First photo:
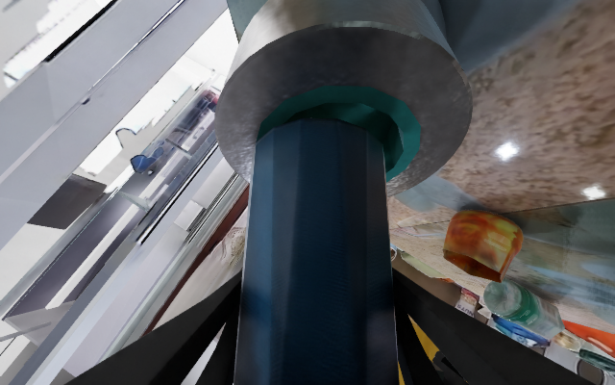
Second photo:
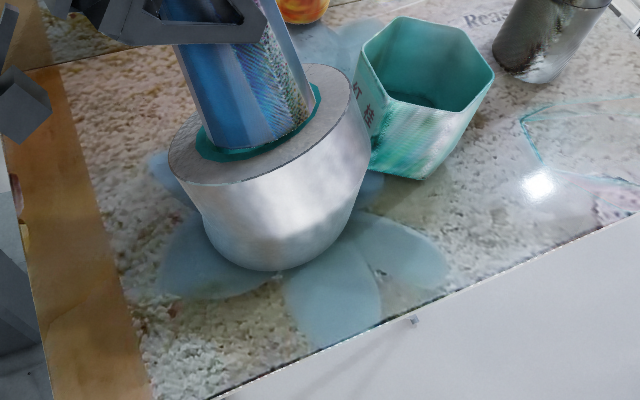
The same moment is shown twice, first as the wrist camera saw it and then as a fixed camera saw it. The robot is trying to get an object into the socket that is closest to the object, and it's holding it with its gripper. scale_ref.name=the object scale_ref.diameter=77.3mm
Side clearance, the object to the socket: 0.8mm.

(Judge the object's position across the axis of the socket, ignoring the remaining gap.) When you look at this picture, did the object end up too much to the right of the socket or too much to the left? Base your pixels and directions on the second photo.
right
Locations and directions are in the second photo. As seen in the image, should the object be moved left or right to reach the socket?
Left
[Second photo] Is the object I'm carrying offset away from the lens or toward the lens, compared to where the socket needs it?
It's offset toward the lens.
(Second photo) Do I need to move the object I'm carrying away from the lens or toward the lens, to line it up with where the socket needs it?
I need to move it away from the lens.
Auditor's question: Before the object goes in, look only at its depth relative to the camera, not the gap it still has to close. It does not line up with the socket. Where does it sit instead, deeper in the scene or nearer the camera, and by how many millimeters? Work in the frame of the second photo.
Nearer the camera, 10.0 mm
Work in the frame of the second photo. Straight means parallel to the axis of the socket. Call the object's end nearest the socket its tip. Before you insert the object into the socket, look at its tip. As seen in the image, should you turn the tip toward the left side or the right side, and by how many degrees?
The right side, 3.9 degrees
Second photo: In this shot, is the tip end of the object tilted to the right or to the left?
It's tilted to the left.
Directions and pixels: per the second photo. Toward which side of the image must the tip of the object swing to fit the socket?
Right
